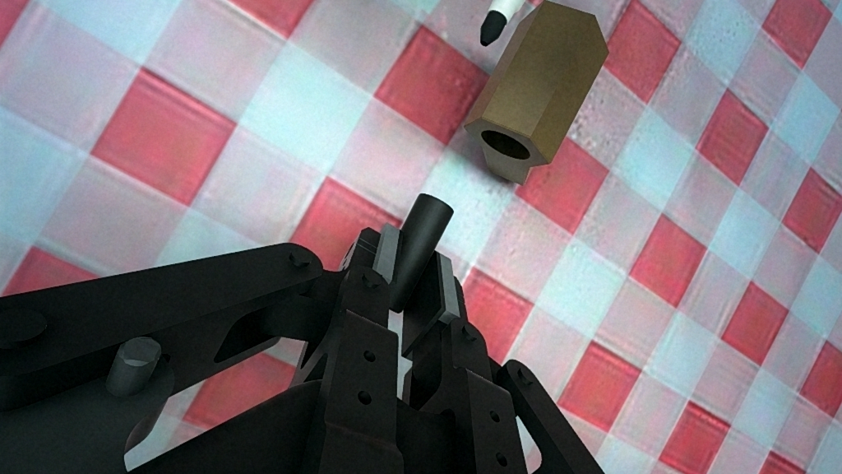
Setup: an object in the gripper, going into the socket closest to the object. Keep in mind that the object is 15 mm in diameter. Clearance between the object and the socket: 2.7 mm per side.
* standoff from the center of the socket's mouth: 32.0 mm
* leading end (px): (436, 203)
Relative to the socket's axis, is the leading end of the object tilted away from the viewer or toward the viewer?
away
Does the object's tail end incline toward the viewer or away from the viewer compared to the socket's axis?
toward
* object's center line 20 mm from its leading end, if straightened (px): (411, 250)
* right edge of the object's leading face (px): (454, 212)
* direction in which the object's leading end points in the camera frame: [0.45, -0.88, 0.16]
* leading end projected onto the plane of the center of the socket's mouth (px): (476, 129)
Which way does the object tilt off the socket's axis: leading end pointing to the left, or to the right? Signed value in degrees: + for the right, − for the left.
-1.1
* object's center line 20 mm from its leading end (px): (412, 250)
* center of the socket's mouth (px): (505, 145)
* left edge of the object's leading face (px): (418, 194)
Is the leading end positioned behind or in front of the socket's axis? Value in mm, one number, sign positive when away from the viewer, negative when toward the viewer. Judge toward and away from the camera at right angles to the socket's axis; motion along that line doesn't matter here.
-0.9
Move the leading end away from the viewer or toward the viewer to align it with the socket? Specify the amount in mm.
0.9 mm away
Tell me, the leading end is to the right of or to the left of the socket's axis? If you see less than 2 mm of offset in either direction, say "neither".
left
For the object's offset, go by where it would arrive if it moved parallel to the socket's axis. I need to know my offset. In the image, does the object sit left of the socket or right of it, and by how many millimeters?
Left of it, 12.6 mm
